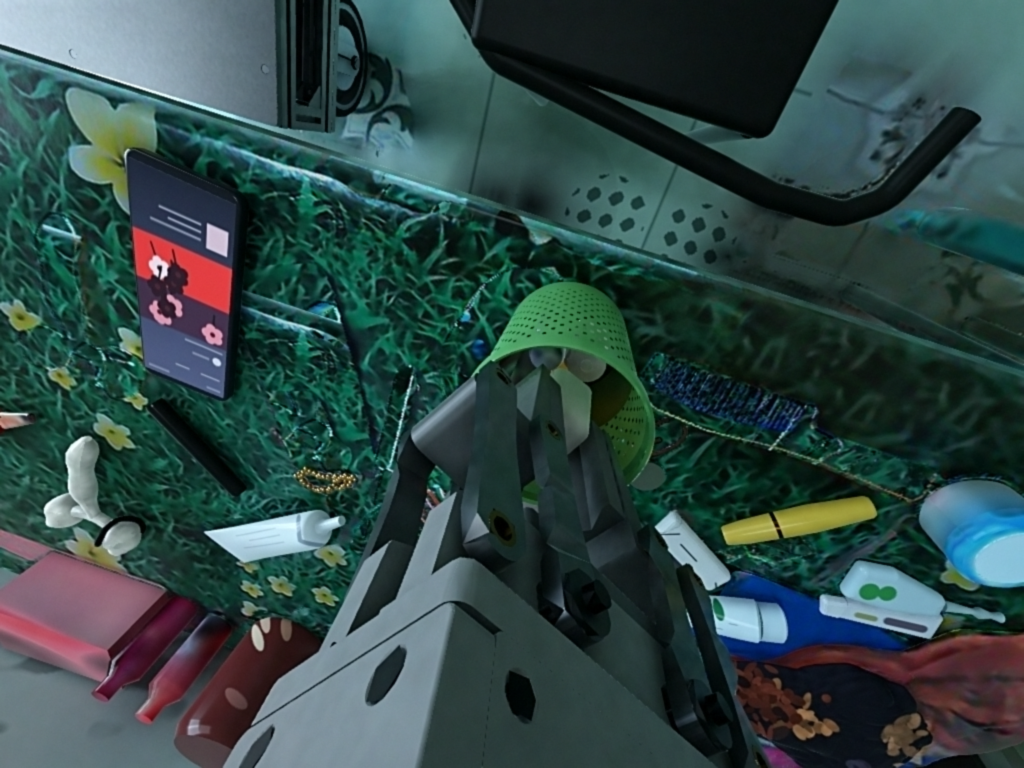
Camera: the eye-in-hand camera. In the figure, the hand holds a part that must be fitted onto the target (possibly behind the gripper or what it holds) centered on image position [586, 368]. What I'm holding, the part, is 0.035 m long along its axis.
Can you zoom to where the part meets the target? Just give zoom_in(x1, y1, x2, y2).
zoom_in(510, 340, 610, 440)
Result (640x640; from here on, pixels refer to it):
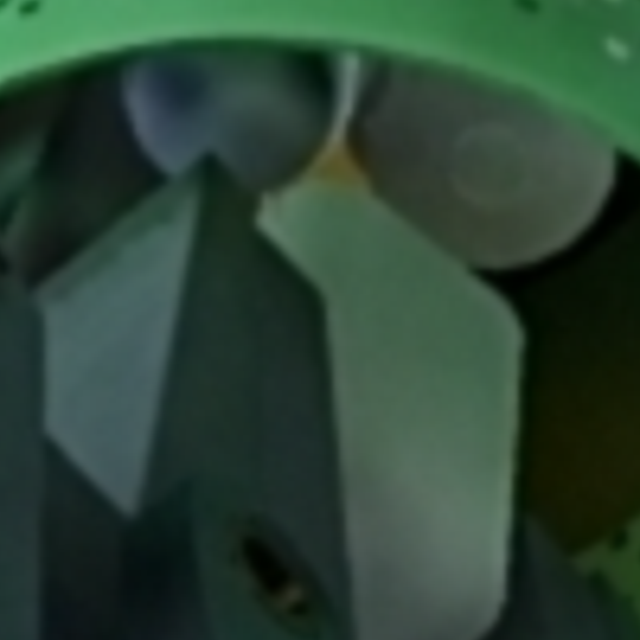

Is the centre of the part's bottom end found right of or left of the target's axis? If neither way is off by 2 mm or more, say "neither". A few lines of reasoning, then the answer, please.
Leading end at (345, 332), target at (488, 184)
Gap along the axis ≈ 28.4 mm
Pushed straight on, it lands at (366, 167)
Its miss has a component of 123.5 px left
Scale that way ≈ 12.39 px/mm
Offset = 123.5 / 12.39 = 10.0 mm
So: Left

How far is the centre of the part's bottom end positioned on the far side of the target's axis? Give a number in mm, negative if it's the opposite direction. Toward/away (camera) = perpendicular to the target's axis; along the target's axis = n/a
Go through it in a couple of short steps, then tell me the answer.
Leading end at (345, 332), target at (488, 184)
Gap along the axis ≈ 28.4 mm
Pushed straight on, it lands at (366, 167)
Its miss has a component of 8.1 px towards the camera
Scale that way ≈ 11.09 px/mm
Offset = 8.1 / 11.09 = 0.7 mm
So: -0.7

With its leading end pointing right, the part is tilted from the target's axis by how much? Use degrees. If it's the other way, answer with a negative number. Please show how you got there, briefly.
Leading end at (345, 332)
10 mm back along its center line: (333, 403)
If it were straight, that would be at (336, 401)
The difference has a component of 3.0 px left
At about 14.5 px/mm, that's 3.0 / 14.5 = 0.2 mm
Its rear end leans asin(0.2 / 10) = 1° that way, so its leading end points right
So: 1
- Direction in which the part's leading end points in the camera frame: [0.19, -0.47, 0.86]
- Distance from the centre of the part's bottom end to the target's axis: 10.0 mm
